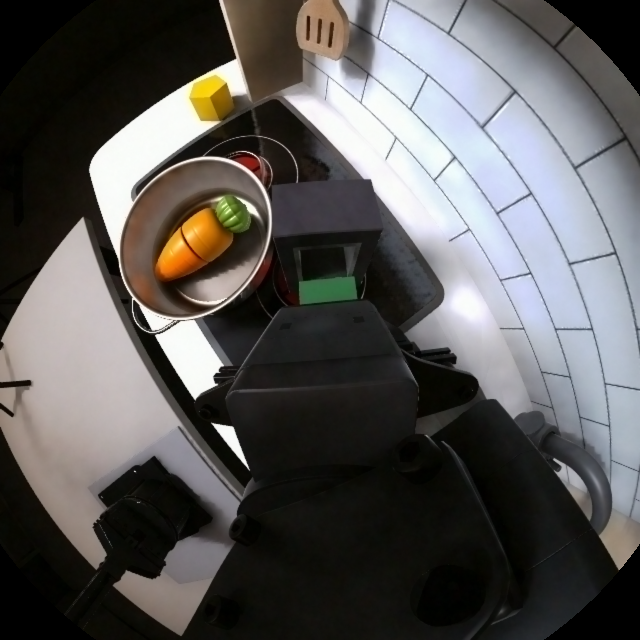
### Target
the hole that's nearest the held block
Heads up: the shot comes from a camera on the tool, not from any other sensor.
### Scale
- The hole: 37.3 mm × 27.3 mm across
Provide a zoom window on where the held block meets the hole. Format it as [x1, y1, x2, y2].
[280, 200, 390, 310]
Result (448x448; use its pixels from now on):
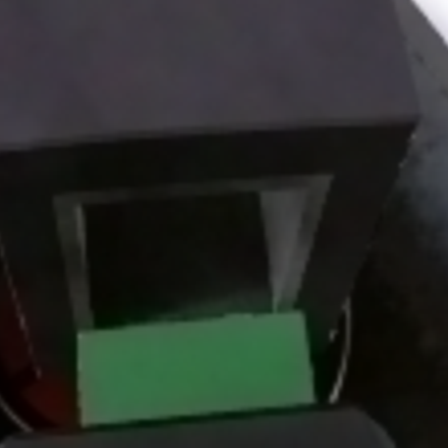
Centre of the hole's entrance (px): (188, 264)
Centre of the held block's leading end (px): (199, 391)
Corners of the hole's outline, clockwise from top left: (74, 206), (309, 188), (276, 311), (92, 327)
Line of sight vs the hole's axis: 65°
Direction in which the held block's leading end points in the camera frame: [-0.06, -0.92, 0.38]
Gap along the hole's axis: 16.2 mm
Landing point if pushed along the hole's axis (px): (186, 278)
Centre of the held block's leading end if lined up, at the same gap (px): (201, 380)
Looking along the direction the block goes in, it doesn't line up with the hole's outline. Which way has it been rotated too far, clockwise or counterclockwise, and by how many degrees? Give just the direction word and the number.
counterclockwise 5
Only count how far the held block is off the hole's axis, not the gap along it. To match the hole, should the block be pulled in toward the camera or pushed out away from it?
Pulled in
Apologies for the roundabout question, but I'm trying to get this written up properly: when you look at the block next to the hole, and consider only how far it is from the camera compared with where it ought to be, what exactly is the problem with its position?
It's too far from the camera
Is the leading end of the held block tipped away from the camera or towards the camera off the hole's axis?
Away
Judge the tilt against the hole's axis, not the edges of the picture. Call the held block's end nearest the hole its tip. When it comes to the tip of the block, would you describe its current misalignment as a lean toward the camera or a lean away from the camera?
Away
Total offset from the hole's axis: 4.5 mm
